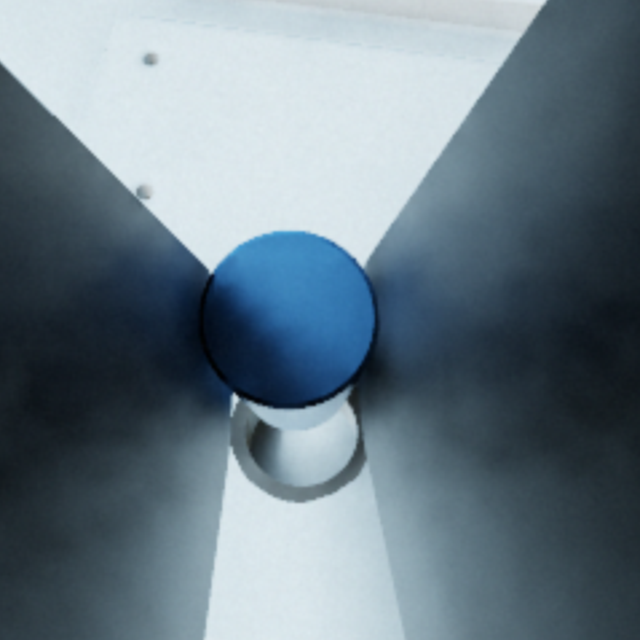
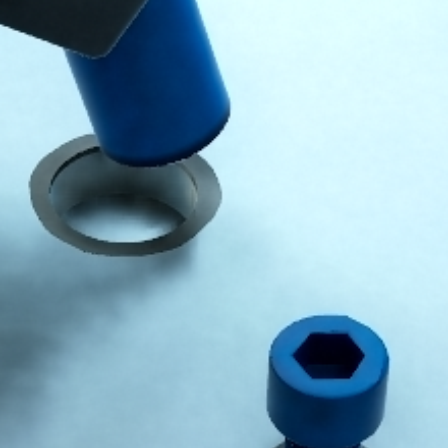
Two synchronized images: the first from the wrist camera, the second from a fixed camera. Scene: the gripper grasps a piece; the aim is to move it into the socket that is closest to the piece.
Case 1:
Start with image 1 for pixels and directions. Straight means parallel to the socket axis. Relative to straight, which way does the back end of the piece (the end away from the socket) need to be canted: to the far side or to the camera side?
Far side
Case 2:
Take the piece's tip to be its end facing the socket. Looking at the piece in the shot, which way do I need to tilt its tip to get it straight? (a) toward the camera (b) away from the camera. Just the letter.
a
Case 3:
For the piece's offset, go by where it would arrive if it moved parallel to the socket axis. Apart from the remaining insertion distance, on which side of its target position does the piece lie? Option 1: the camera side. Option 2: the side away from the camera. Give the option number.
2
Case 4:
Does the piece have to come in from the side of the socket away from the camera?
Yes
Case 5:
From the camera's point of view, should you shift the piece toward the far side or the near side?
The near side
